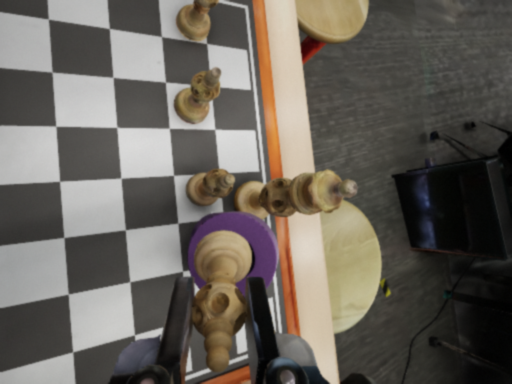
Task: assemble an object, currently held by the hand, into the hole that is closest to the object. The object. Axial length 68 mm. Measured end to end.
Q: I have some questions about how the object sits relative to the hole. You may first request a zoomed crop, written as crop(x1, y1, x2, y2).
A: crop(110, 164, 330, 384)
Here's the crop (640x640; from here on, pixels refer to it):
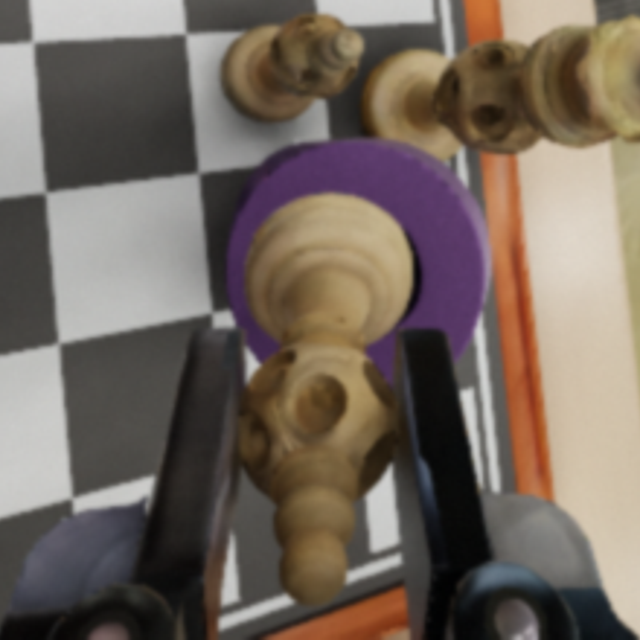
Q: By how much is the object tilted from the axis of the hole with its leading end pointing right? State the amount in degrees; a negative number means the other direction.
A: -11.4
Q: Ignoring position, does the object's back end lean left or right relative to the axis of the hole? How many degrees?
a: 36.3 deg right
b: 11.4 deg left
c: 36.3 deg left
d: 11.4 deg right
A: d
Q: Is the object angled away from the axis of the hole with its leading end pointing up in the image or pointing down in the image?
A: Up
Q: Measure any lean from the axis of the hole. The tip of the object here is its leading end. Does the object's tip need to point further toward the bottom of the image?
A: Yes
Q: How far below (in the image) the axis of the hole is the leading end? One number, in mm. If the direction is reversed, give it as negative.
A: -10.2
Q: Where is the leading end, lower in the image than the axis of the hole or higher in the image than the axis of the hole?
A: Higher
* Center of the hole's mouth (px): (351, 275)
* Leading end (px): (330, 260)
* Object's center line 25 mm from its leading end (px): (324, 344)
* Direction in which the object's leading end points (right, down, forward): [-0.07, -0.31, 0.95]
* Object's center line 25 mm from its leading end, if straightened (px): (289, 290)
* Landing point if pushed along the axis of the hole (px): (371, 230)
